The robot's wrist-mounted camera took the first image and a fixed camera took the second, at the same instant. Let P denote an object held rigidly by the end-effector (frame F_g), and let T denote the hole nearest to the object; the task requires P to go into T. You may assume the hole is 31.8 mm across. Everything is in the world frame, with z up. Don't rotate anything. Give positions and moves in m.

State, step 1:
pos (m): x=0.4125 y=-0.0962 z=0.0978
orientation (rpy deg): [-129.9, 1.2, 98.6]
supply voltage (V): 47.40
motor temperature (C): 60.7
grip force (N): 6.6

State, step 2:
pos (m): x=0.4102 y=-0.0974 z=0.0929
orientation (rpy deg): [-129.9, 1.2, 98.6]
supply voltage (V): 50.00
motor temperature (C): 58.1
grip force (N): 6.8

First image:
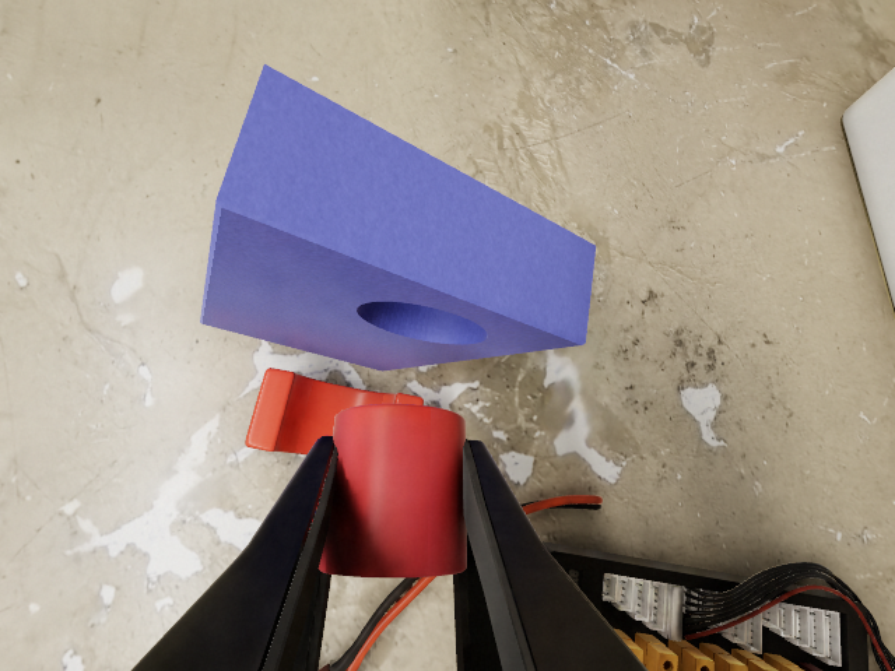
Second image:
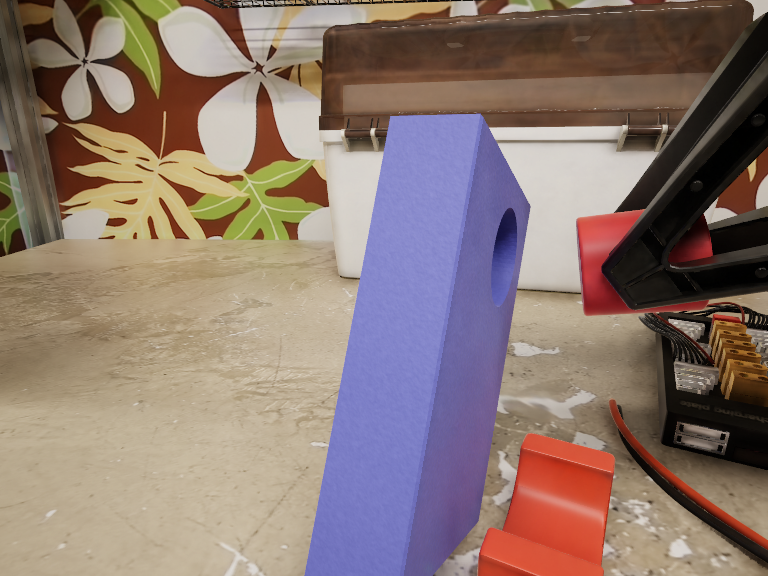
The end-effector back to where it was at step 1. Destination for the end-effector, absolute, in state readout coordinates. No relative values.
x=0.4125 y=-0.0962 z=0.0978
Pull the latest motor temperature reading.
58.1 C
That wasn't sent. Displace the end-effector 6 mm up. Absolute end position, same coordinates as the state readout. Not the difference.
x=0.4102 y=-0.0974 z=0.0989
